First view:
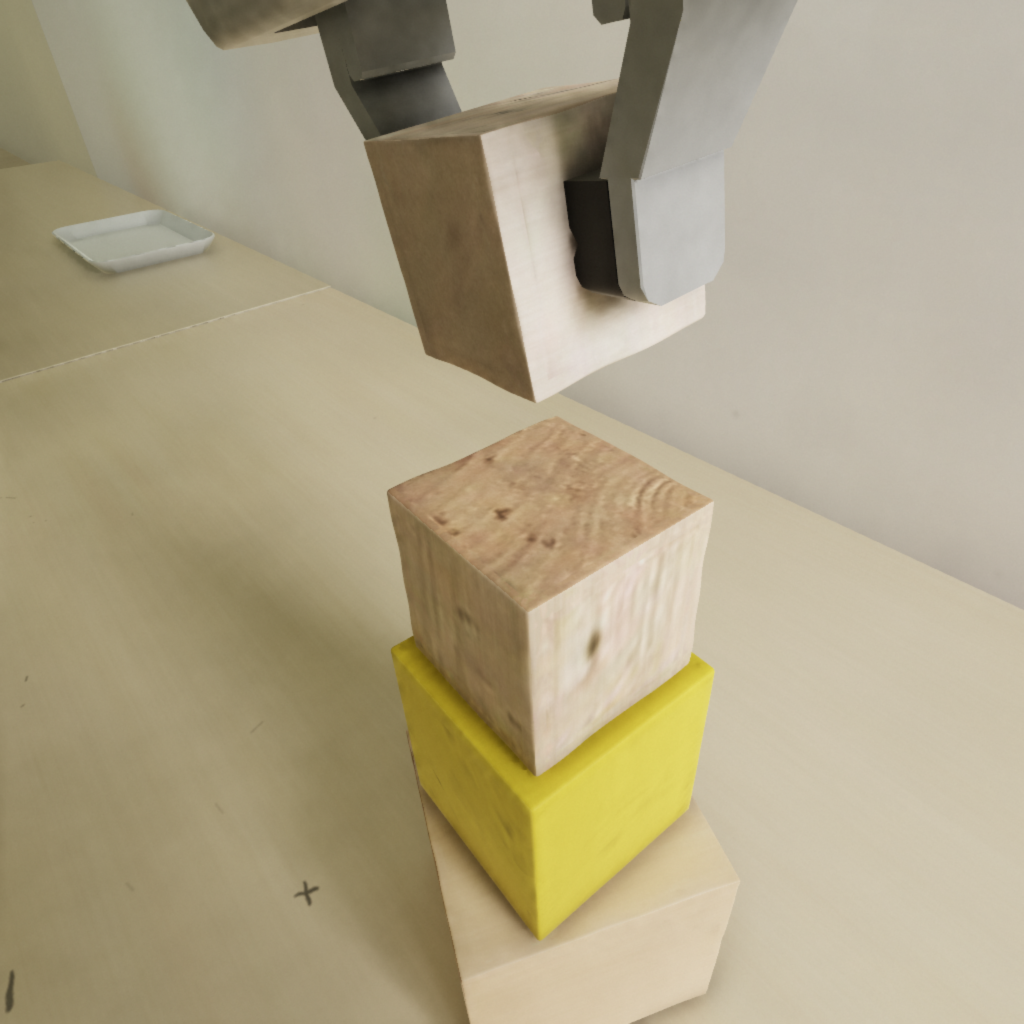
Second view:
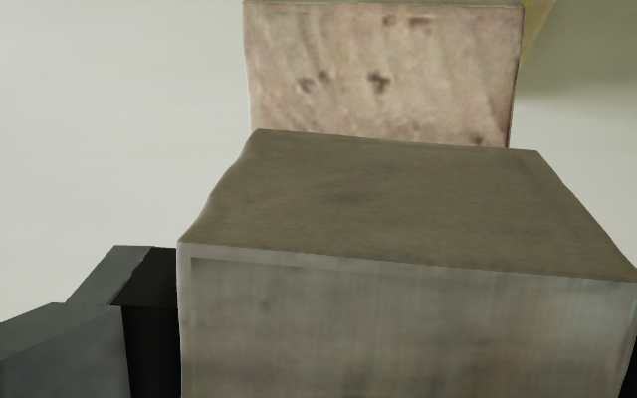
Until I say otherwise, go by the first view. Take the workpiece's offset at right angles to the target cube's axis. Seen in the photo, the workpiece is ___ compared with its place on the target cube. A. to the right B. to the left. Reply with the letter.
A
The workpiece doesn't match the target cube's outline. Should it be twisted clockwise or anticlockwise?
anticlockwise
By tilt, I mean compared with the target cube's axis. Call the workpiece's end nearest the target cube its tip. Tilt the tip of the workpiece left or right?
Left
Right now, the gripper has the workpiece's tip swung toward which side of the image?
Right
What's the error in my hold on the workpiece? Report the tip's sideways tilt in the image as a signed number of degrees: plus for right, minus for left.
9°
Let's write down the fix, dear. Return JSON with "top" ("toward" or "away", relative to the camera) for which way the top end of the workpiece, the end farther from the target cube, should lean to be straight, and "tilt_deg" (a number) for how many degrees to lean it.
{"top": "toward", "tilt_deg": 2}
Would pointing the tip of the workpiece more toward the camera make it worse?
Yes
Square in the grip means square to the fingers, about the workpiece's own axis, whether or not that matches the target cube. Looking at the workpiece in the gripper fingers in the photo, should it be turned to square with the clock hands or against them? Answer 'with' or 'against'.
against
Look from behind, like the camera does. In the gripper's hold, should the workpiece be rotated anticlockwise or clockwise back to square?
It should be rotated anticlockwise by 3 degrees.
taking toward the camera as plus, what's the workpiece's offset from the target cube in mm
-10 mm
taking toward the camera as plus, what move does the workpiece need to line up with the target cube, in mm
+10 mm
